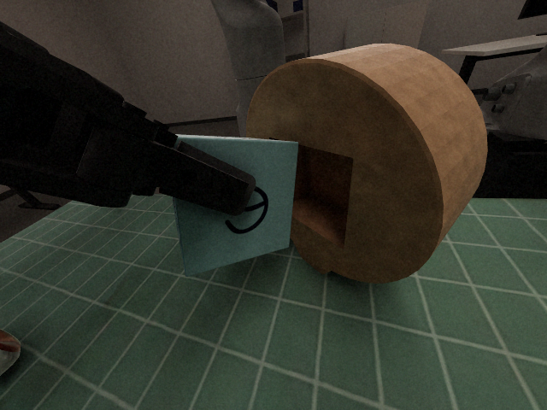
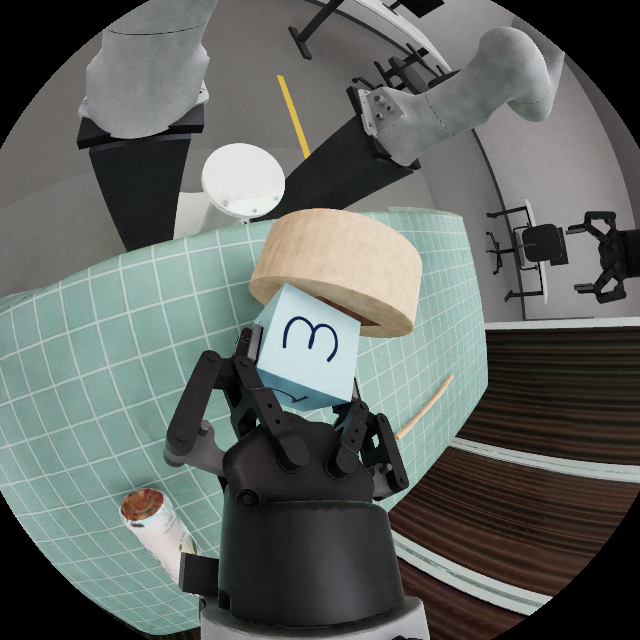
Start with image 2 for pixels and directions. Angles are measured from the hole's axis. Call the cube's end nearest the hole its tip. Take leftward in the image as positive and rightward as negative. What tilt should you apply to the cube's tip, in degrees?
-2°
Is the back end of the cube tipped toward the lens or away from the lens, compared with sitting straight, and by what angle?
Toward the lens, 21°
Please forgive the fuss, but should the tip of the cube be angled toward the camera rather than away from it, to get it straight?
Yes
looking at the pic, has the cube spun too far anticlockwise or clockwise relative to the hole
anticlockwise
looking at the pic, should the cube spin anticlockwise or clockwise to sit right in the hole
clockwise
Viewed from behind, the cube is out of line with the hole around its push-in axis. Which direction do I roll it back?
Clockwise
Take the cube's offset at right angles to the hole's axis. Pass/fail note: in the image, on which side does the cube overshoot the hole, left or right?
Left
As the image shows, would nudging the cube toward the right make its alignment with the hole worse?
No
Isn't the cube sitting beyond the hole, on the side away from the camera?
No
